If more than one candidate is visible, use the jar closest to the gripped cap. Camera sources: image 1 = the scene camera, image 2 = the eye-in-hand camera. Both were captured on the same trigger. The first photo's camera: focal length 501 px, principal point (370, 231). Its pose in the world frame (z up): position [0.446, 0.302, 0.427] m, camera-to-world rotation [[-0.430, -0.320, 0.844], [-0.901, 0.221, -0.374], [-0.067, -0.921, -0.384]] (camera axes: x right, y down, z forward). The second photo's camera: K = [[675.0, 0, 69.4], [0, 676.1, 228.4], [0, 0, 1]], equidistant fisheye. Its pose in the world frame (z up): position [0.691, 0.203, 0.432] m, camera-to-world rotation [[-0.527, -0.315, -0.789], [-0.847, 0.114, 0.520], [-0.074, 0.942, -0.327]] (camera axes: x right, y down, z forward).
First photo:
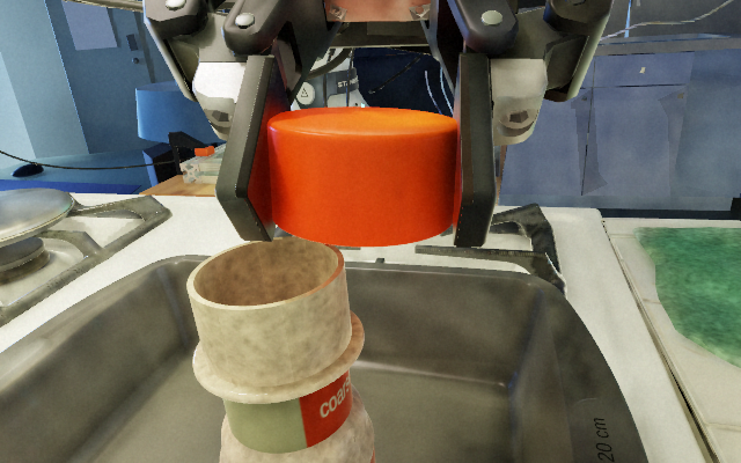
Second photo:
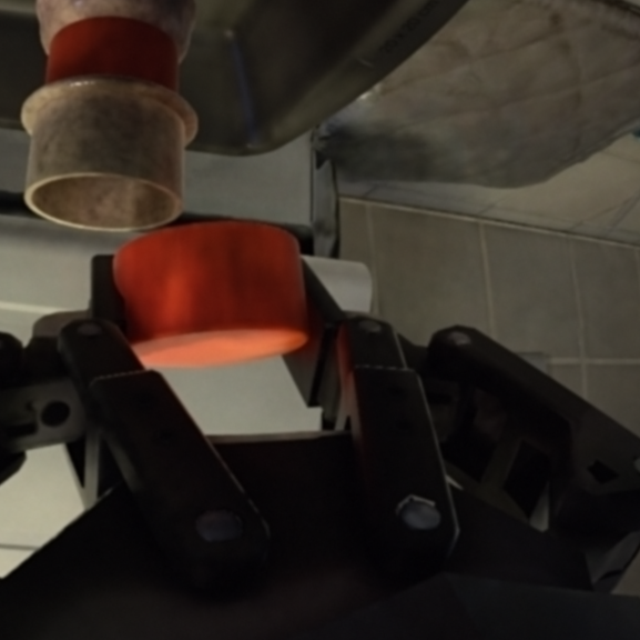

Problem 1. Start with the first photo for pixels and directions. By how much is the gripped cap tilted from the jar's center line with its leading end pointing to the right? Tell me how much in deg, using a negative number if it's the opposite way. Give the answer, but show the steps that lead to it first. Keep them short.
Leading end at (363, 212)
20 mm back along its center line: (364, 129)
If it were straight, that would be at (356, 130)
The difference has a component of 8.1 px to the right
At about 4.38 px/mm, that's 8.1 / 4.38 = 1.8 mm
Its rear end leans asin(1.8 / 20) = 5° that way, so its leading end points to the left
Answer: -5

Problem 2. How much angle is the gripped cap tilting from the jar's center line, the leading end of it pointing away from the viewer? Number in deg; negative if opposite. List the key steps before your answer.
Leading end at (363, 212)
20 mm back along its center line: (364, 129)
If it were straight, that would be at (356, 130)
The difference has a component of 0.3 px away from the viewer
At about 1.0 px/mm, that's 0.3 / 1.0 = 0.3 mm
Its rear end leans asin(0.3 / 20) = 1° that way, so its leading end points toward the viewer
Answer: -1

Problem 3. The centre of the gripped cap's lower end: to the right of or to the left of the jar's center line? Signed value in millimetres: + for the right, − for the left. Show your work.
Leading end at (363, 212), jar at (267, 267)
Gap along the axis ≈ 12.2 mm
Pushed straight on, it lands at (366, 258)
Its miss has a component of 99.7 px to the right
Scale that way ≈ 4.03 px/mm
Offset = 99.7 / 4.03 = 24.7 mm
Answer: +24.7
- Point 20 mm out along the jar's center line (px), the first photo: (254, 190)
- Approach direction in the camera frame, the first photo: [0.07, 0.92, 0.38]
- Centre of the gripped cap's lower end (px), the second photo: (206, 255)
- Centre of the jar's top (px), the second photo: (103, 205)
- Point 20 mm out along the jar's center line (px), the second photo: (98, 285)
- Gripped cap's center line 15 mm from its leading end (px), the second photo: (211, 318)
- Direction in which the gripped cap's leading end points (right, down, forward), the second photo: [-0.01, -0.93, 0.36]
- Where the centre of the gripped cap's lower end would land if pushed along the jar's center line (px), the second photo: (206, 206)
